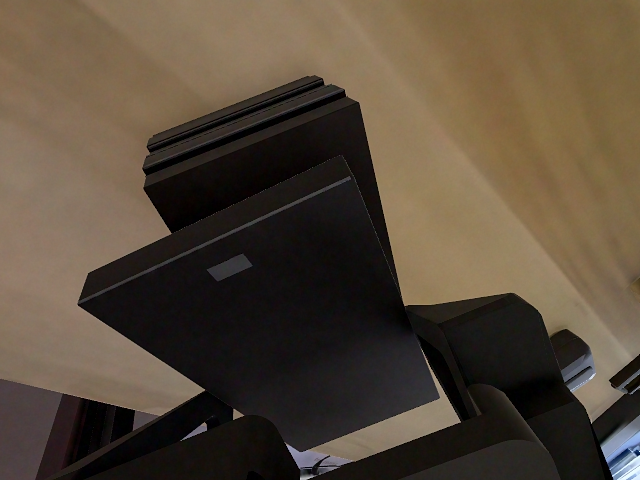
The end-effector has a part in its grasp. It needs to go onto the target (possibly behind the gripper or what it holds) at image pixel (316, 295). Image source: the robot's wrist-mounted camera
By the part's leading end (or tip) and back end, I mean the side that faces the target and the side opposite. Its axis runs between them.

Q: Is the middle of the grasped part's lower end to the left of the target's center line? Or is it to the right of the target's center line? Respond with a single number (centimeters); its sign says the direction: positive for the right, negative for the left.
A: -1.09

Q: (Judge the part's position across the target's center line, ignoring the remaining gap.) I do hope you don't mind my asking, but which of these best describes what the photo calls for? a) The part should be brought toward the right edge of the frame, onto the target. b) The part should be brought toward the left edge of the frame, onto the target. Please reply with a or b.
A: a

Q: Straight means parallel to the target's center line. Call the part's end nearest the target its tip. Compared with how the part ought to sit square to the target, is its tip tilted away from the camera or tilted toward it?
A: Toward it

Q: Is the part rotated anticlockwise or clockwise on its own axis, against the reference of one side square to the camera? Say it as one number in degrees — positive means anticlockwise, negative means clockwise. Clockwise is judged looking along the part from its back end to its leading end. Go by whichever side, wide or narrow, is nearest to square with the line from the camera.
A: +15.2

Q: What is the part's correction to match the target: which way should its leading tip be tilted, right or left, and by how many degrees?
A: Left, 8.2 degrees

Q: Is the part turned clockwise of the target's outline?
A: No.

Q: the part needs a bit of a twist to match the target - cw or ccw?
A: cw

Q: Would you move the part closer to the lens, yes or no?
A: Yes

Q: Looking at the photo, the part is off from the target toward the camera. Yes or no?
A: No

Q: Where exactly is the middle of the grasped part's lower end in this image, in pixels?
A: (310, 340)

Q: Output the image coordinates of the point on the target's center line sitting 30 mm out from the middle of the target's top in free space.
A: (336, 336)

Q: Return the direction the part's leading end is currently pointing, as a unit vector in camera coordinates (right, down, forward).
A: [-0.21, -0.64, 0.73]

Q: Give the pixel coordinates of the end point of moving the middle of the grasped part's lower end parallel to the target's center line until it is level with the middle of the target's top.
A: (298, 308)
